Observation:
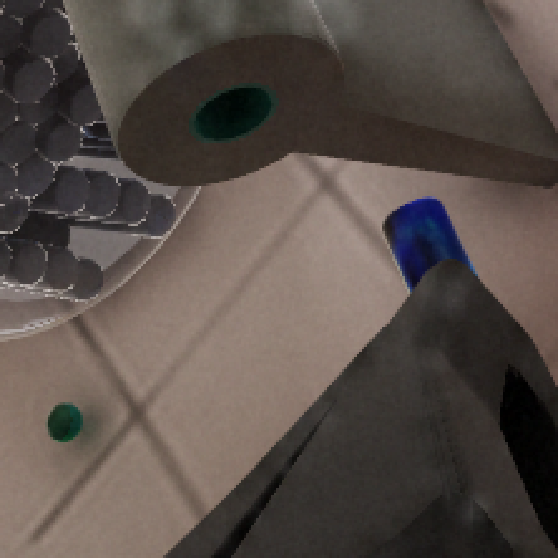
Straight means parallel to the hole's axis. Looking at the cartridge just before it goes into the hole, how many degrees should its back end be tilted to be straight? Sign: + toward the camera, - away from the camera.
+9°
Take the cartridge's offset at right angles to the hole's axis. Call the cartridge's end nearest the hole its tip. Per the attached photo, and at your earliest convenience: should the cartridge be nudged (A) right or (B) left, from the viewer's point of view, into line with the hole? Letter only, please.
B
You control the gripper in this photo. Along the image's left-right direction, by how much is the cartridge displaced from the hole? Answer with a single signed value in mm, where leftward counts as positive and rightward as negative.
-13.2 mm
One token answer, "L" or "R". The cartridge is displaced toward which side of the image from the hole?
R
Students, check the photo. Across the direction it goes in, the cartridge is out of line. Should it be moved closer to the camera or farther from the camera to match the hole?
Closer
